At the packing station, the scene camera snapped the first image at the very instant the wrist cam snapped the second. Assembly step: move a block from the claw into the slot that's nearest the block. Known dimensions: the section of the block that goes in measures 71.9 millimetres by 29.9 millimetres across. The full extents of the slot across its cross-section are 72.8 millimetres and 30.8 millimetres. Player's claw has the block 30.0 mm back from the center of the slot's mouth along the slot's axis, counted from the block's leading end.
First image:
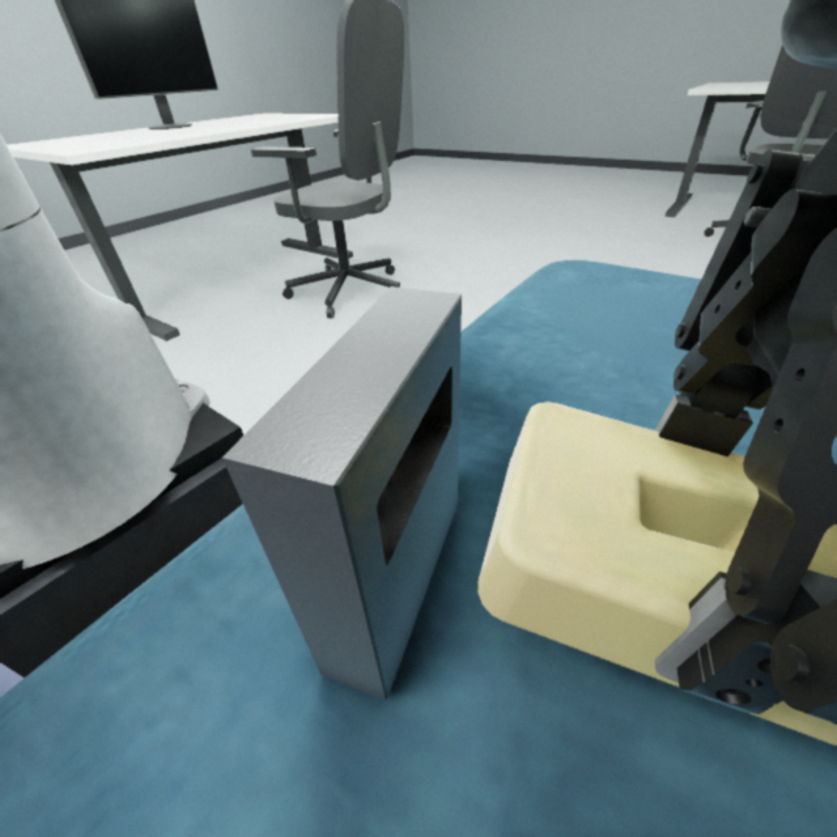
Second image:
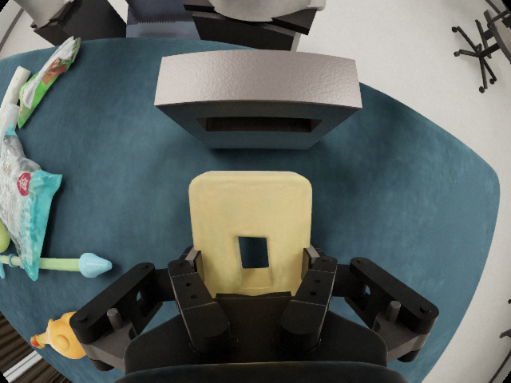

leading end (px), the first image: [505, 489]
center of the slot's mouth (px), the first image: [422, 455]
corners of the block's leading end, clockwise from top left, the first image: [531, 400], [497, 540], [473, 597], [510, 458]
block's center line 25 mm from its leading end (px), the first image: [582, 516]
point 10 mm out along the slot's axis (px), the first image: [450, 461]
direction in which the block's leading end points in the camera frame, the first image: [-0.94, -0.30, 0.18]
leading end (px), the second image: [250, 172]
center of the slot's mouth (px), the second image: [258, 124]
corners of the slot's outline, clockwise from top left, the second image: [194, 118], [323, 119], [310, 132], [206, 131]
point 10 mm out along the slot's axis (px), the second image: [258, 140]
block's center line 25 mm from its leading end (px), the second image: [250, 212]
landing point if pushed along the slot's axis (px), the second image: [251, 125]
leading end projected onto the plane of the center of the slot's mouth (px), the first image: [418, 469]

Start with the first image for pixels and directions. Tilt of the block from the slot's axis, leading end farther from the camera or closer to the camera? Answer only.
closer

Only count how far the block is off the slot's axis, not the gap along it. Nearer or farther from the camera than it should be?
nearer

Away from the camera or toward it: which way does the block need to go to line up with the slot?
away

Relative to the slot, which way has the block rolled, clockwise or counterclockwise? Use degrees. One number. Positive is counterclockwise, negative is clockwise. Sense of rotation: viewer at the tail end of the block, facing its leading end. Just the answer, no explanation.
-2

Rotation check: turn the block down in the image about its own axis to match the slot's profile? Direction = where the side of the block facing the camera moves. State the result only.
yes
